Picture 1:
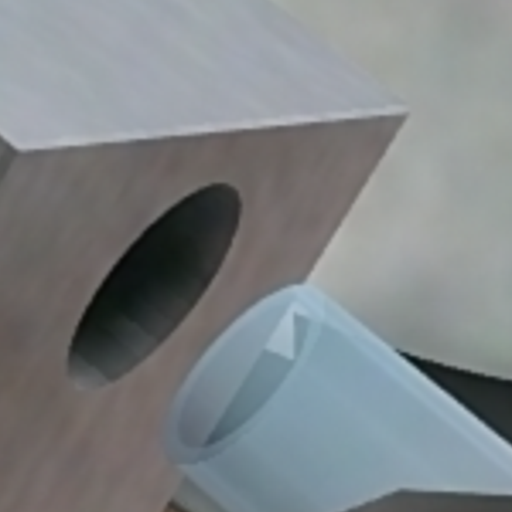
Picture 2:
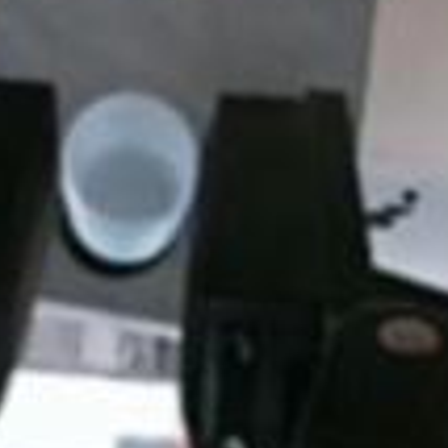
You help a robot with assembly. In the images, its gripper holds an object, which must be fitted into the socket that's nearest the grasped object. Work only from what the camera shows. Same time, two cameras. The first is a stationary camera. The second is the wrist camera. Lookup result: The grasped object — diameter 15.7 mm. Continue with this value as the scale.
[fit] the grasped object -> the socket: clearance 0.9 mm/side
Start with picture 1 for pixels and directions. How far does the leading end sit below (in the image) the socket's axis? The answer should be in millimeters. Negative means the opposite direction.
0.9
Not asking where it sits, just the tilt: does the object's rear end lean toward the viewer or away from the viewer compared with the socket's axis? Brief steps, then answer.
If it were straight, the object would be seen about 71° from end-on
It's seen about 68° from end-on
Its rear end leans 71 - 68 = 3° toward the viewer, so its leading end points away from the viewer
Answer: toward
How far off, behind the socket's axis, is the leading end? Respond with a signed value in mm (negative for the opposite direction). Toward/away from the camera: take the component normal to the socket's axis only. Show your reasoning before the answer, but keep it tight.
Leading end at (244, 375), socket at (154, 287)
Gap along the axis ≈ 9.5 mm
Pushed straight in, it lands at (139, 293)
Its miss has a component of 8.1 px toward the viewer
Scale that way ≈ 5.09 px/mm
Offset = 8.1 / 5.09 = 1.6 mm
Answer: -1.6
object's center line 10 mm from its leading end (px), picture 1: (350, 465)
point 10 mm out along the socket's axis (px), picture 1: (263, 373)
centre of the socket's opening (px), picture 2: (117, 211)
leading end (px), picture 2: (126, 201)
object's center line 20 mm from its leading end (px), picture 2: (128, 176)
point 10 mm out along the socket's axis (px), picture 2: (112, 200)
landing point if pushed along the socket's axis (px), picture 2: (130, 211)
